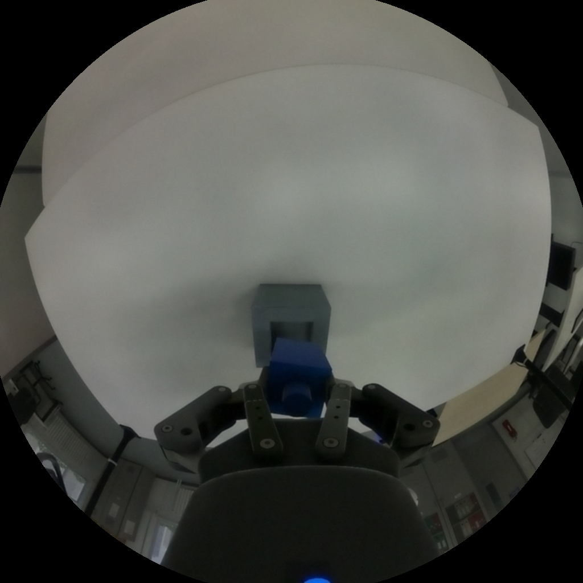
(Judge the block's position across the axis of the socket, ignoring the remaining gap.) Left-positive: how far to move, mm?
3 mm

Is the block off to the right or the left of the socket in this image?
The right

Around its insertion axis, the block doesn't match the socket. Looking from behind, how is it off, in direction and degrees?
Clockwise by 8°

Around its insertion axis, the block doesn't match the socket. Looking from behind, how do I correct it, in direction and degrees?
Counter-clockwise by 8°

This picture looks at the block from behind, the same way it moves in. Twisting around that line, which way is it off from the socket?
Clockwise.

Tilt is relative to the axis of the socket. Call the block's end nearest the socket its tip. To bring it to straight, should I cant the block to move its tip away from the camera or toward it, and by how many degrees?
Tip toward the camera, 20°

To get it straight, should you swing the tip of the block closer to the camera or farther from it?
closer

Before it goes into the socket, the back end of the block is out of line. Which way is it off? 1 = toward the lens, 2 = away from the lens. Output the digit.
1

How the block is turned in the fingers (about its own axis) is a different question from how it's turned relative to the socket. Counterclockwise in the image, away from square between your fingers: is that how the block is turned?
No
